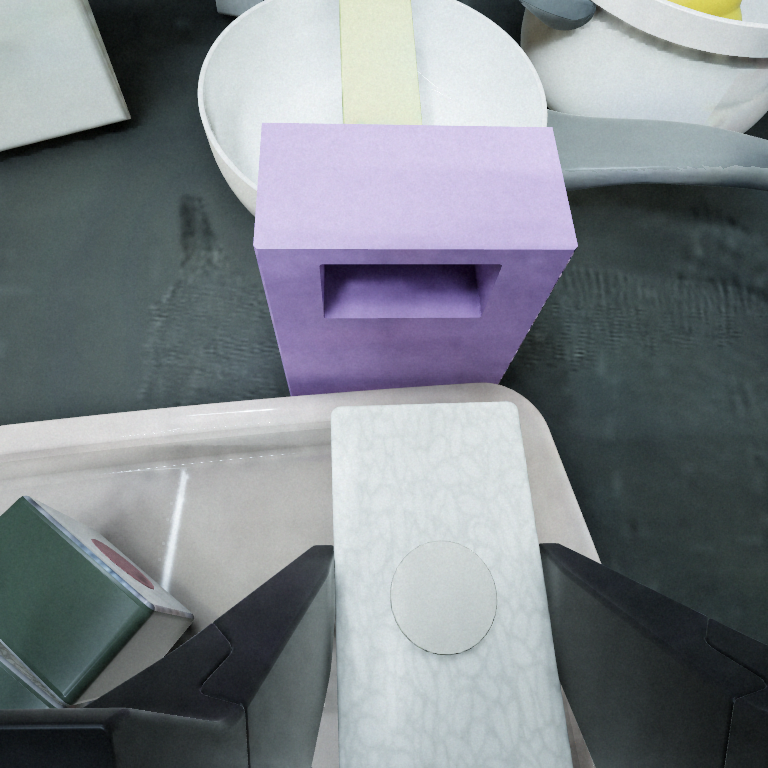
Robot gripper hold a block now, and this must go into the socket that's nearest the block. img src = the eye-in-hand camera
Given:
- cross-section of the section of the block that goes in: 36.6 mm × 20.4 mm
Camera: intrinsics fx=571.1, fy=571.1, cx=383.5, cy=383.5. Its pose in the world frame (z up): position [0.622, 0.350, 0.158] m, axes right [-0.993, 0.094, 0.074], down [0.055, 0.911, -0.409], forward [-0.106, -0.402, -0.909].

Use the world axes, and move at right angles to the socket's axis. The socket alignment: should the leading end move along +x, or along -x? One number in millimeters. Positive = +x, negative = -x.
1.6
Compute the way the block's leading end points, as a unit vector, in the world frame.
[-0.04, -1.00, 0.01]
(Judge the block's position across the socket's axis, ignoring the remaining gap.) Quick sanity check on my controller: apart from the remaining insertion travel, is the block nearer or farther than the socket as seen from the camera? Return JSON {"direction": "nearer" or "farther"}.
{"direction": "farther"}
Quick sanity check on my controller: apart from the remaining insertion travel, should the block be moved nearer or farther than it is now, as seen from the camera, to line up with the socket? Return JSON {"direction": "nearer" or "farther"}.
{"direction": "nearer"}
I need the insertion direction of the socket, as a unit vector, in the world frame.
[-0.06, -1.00, 0.00]
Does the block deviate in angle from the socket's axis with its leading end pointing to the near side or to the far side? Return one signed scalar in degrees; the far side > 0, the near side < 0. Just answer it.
-0.6
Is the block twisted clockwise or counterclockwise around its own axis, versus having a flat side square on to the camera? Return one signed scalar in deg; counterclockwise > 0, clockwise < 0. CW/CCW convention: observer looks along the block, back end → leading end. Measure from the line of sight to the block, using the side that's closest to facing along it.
-9.0
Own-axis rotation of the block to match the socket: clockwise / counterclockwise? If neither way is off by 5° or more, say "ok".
ok
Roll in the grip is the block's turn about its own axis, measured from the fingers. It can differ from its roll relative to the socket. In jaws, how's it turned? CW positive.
+3.6°
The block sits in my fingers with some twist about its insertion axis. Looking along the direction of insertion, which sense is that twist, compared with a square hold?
Clockwise
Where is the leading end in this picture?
x=418, y=420
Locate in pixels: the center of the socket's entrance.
x=407, y=293
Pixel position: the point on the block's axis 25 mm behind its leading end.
x=428, y=542
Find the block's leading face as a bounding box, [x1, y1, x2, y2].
[331, 400, 517, 438]
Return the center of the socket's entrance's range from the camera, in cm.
12.7 cm
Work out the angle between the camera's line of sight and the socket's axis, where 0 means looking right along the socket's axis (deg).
57.1
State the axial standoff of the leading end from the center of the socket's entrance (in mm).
27.4
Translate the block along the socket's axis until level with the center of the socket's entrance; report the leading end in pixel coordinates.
x=411, y=308
